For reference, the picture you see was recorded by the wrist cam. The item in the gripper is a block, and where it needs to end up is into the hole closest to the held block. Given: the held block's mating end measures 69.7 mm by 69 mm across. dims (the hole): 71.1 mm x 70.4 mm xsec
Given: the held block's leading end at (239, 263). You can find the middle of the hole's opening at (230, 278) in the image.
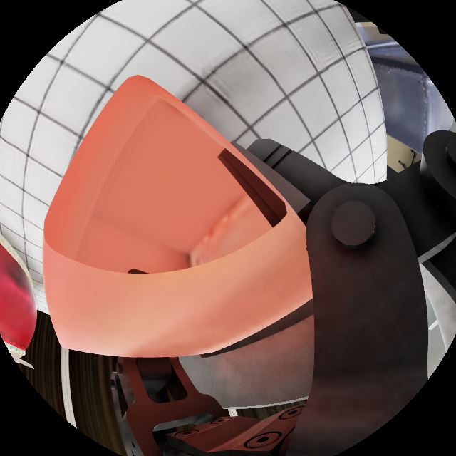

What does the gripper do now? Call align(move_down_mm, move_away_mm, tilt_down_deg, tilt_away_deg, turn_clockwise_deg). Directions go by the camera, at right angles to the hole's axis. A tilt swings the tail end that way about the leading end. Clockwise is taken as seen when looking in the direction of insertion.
align(8.9, 4.4, -1, 2, 4)
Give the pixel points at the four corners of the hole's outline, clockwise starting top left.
(184, 260), (257, 194), (325, 307), (201, 358)
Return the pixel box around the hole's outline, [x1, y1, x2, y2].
[184, 194, 325, 358]
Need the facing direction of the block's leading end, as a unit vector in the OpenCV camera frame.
[0.66, 0.37, 0.65]
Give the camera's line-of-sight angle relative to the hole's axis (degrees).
44 degrees
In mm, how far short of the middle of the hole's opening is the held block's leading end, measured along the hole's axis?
2.1 mm
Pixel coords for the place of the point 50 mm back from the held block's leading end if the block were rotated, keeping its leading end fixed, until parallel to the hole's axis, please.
(144, 222)
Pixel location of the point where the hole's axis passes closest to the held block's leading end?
(227, 278)
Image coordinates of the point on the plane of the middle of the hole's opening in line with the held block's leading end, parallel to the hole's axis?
(241, 264)
